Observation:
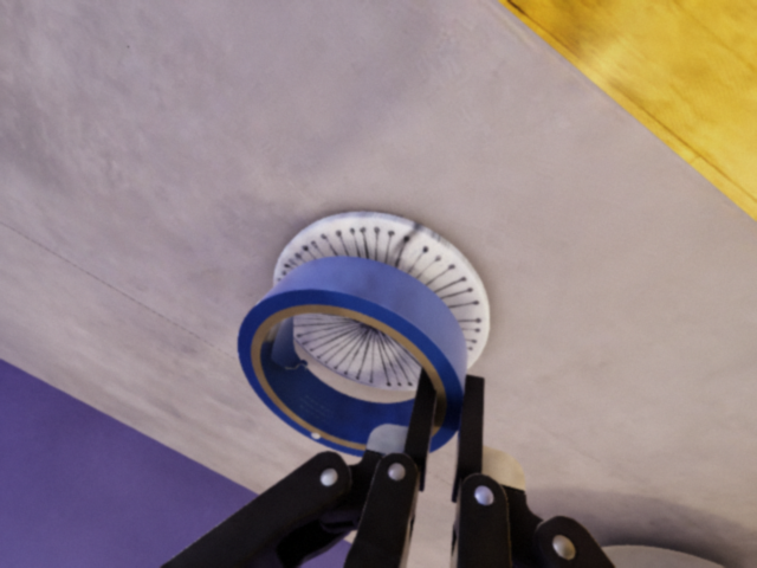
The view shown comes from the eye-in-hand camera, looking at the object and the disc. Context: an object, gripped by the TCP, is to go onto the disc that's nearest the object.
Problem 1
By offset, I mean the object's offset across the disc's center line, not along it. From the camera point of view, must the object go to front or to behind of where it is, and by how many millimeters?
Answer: To front, 8.4 mm

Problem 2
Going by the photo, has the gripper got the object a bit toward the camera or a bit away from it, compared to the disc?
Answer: A bit away from the camera, 8.4 mm.

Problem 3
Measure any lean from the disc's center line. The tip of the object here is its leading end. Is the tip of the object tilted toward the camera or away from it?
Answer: away
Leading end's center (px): (361, 347)
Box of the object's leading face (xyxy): [269, 255, 467, 416]
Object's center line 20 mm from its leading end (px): (346, 380)
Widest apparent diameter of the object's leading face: 209 px
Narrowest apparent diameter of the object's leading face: 147 px
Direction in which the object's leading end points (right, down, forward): [0.27, -0.52, 0.81]
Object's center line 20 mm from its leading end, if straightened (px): (347, 382)
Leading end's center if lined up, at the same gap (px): (366, 336)
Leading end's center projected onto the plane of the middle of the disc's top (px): (368, 331)
